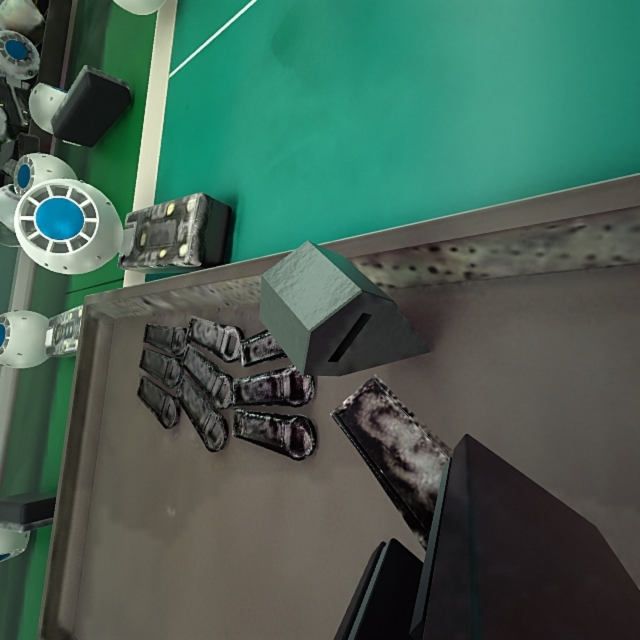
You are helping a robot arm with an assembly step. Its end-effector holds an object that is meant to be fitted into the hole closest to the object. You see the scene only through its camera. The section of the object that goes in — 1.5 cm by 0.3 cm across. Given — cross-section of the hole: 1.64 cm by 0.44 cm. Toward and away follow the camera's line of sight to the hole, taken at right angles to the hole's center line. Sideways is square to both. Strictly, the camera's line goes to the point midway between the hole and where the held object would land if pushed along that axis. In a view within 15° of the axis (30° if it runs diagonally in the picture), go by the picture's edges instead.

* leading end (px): x=354, y=394
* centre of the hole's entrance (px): x=349, y=338
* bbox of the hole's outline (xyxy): [327, 312, 372, 362]
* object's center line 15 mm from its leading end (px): x=395, y=444
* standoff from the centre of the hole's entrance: 13 mm
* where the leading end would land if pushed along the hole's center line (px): x=324, y=359
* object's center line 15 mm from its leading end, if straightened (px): x=395, y=444

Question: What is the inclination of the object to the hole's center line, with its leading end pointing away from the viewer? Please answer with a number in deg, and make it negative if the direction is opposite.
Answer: 0

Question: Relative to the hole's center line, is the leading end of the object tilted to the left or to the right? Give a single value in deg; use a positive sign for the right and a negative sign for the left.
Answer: -1

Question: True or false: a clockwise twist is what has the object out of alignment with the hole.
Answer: True

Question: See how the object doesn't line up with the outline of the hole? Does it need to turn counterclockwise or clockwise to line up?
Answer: counterclockwise

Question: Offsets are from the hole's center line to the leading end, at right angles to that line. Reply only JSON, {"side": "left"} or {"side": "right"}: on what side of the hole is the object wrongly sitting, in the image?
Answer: {"side": "left"}

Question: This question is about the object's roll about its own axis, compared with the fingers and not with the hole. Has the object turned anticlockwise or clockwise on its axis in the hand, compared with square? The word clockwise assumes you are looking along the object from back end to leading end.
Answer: clockwise
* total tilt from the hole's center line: 1 deg
